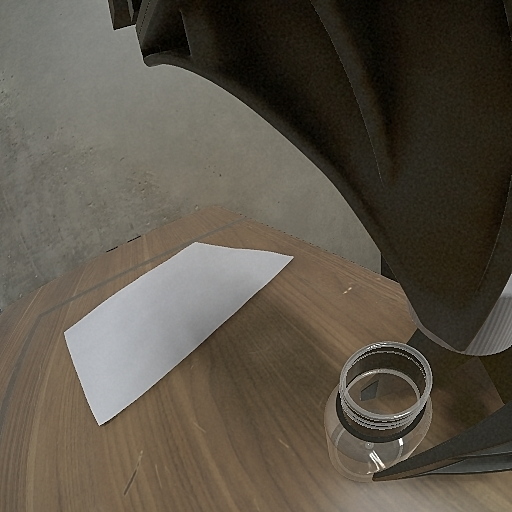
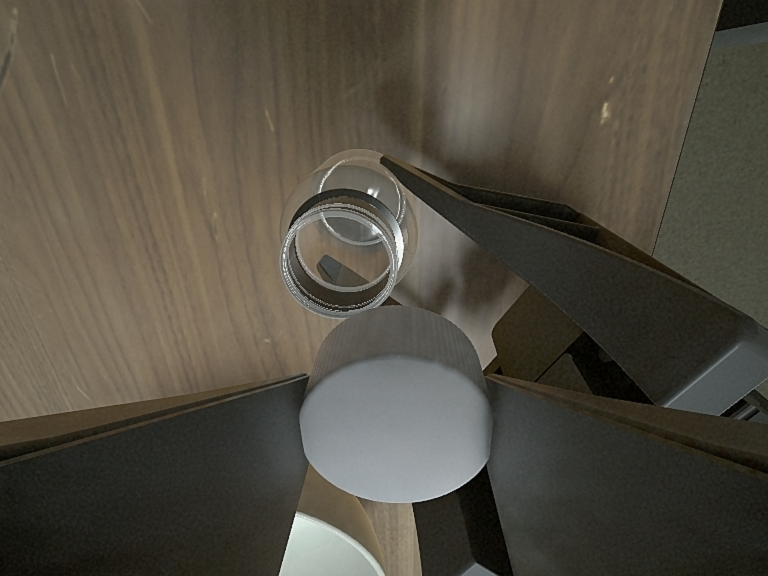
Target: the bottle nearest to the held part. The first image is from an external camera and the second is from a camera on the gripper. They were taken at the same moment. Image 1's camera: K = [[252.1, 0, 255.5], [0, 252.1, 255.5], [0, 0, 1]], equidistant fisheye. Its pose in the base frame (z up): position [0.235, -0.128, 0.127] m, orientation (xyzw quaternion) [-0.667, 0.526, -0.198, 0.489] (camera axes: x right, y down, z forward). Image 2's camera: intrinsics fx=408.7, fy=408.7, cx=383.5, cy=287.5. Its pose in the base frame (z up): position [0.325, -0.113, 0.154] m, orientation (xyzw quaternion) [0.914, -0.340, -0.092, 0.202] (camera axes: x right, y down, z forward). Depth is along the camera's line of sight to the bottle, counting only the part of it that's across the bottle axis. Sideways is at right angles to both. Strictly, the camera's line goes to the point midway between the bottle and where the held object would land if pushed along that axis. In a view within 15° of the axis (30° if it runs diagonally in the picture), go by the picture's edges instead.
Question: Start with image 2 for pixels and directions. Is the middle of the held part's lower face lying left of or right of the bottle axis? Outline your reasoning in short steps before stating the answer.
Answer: Leading end at (400, 378), bottle at (338, 268)
Gap along the axis ≈ 29.1 mm
Pushed straight on, it lands at (399, 314)
Its miss has a component of 67.6 px right
Scale that way ≈ 3.55 px/mm
Offset = 67.6 / 3.55 = 19.0 mm
=> Right
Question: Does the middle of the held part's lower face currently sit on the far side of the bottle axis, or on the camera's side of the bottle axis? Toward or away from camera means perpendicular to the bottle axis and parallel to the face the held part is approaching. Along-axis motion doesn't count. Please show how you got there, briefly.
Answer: Image 2: leading end at (400, 378), bottle at (338, 268)
Image 1: leading end at (470, 302), bottle at (387, 376)
Let g be the gap along the axis, d the offset away from image 2's camera, and s the offset to the right in image 2
s ≈ 19.0 mm
In image 2 it looks 18.8 mm out along the axis: 0.41 g + 0.89 d - 0.19 s = 18.8
In image 1 it looks 21.6 mm out along the axis: 0.55 g - 0.55 d + 0.63 s = 21.6
Solving: g = 29.2 mm, d = 11.7 mm
=> Far side
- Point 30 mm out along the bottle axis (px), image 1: (397, 311)
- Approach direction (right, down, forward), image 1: [0.25, 0.86, 0.44]
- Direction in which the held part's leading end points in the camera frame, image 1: [0.25, 0.86, 0.45]
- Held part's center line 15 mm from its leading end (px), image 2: (400, 428)
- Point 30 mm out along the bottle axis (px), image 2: (319, 324)
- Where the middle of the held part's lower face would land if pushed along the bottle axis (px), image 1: (446, 366)
